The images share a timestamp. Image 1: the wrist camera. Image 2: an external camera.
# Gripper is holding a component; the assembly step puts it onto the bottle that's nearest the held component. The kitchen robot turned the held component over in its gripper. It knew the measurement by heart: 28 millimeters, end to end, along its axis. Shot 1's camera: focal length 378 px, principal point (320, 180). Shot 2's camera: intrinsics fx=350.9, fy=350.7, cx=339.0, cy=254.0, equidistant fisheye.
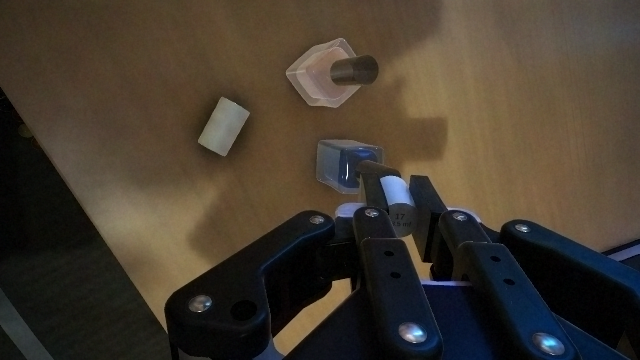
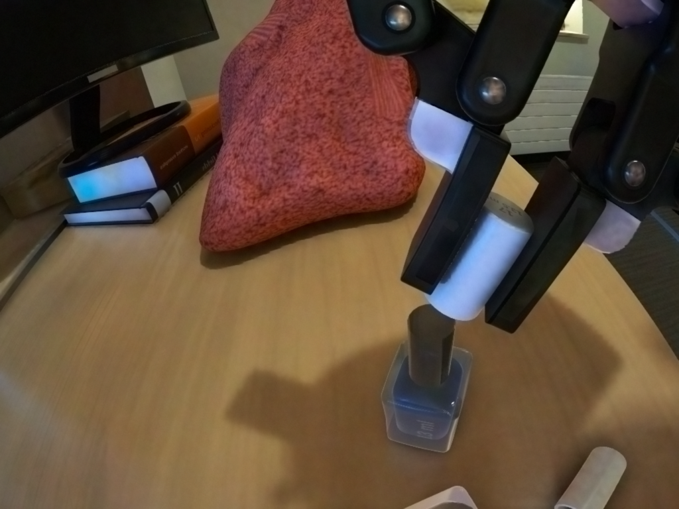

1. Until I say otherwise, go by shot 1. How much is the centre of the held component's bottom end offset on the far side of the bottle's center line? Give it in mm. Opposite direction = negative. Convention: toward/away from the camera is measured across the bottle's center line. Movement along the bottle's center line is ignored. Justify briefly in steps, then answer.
Shot 1: leading end at (389, 192), bottle at (390, 181)
Shot 2: leading end at (451, 296), bottle at (431, 321)
Let g be the gap along the axis, d the offset away from shot 1's camera, and s the offset downward in shot 1
s ≈ 5.1 mm
In shot 1 it looks 1.7 mm out along the axis: 0.58 g + 0.82 d - 0.02 s = 1.7
In shot 2 it looks 5.0 mm across the axis (right is positive): -0.84 d + 0.54 s = 5.0
Solving: g = 6.9 mm, d = -2.7 mm
Final answer: -2.7
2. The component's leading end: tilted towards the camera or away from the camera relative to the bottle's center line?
away
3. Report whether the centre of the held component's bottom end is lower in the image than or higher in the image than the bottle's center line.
lower
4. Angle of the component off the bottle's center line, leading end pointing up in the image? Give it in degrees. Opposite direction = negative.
19
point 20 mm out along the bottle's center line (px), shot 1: (415, 190)
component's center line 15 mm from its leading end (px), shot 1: (394, 206)
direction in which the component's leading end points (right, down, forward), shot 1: [0.03, -0.39, 0.92]
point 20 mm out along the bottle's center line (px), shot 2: (432, 265)
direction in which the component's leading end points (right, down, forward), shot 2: [-0.28, 0.76, 0.58]
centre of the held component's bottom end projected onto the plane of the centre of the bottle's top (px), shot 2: (449, 313)
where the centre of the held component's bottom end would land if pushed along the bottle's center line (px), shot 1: (382, 189)
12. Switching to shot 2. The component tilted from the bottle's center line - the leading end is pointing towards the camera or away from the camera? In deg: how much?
8° towards
